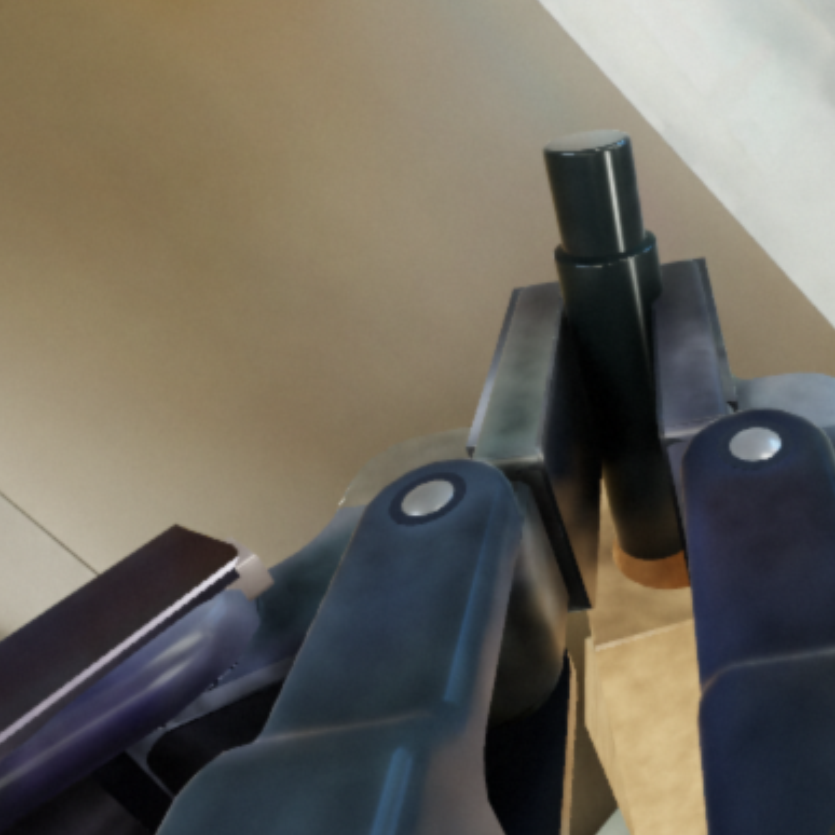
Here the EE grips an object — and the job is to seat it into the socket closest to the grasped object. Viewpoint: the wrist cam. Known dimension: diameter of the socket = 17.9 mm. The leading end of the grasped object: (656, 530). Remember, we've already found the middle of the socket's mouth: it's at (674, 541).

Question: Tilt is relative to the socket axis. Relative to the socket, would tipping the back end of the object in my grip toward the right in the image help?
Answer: Yes

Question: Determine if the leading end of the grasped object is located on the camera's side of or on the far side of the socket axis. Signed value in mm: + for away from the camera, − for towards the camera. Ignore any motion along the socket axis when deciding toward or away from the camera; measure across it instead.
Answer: 2

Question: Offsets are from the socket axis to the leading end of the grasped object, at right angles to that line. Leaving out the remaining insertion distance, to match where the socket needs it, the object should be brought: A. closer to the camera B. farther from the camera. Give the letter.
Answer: A

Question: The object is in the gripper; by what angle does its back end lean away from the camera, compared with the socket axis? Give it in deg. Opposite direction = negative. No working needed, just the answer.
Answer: -1
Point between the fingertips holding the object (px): (624, 341)
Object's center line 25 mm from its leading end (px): (630, 386)
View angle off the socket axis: 47°

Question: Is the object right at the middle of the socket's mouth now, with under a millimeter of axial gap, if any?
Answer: Yes
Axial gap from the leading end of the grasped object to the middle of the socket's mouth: 1 mm
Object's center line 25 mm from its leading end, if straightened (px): (636, 384)
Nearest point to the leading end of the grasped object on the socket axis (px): (673, 536)
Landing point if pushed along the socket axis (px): (657, 535)
